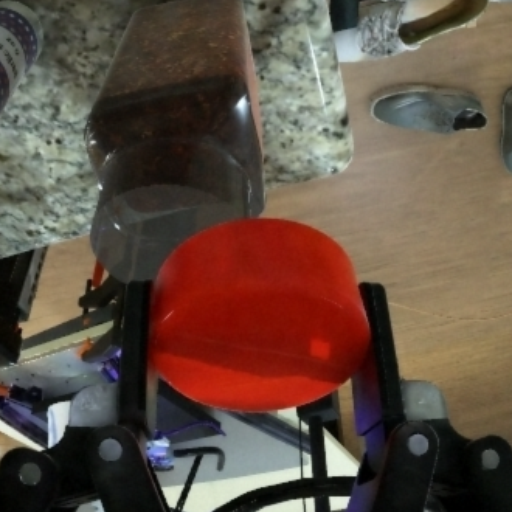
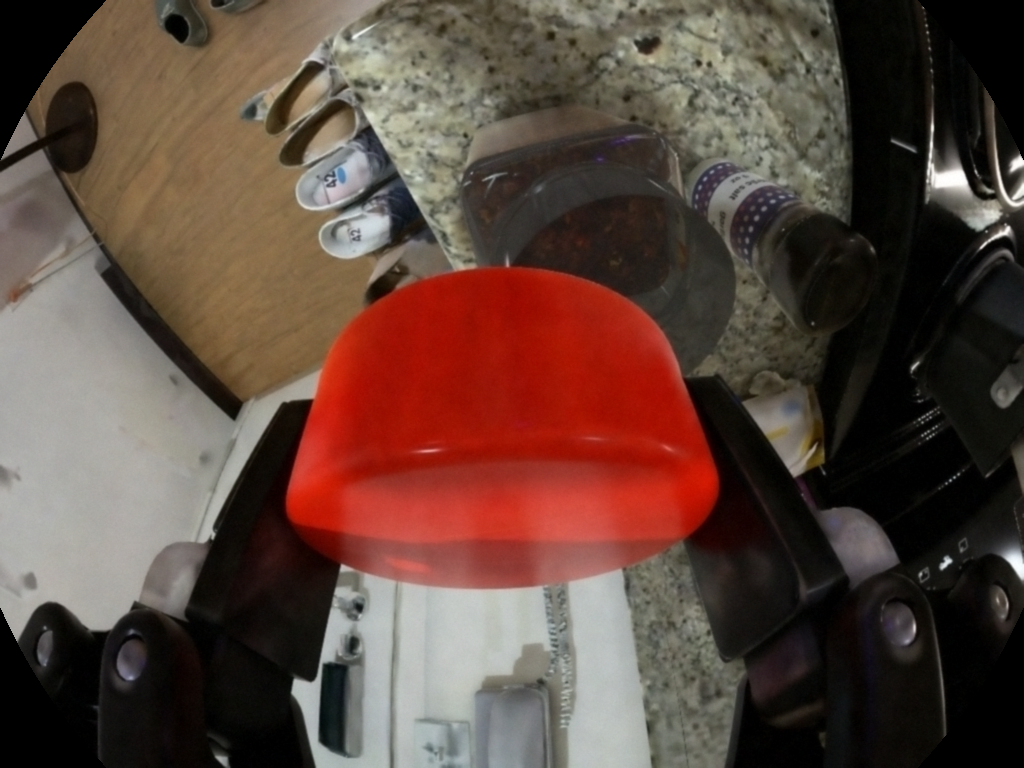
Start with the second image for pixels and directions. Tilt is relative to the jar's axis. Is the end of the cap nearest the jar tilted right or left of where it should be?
right

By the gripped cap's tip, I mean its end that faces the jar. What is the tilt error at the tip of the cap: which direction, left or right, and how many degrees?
Right, 2°

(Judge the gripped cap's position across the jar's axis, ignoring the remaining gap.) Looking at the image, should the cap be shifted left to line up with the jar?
No

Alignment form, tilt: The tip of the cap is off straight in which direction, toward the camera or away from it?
The tip is off straight by 5° toward the camera.
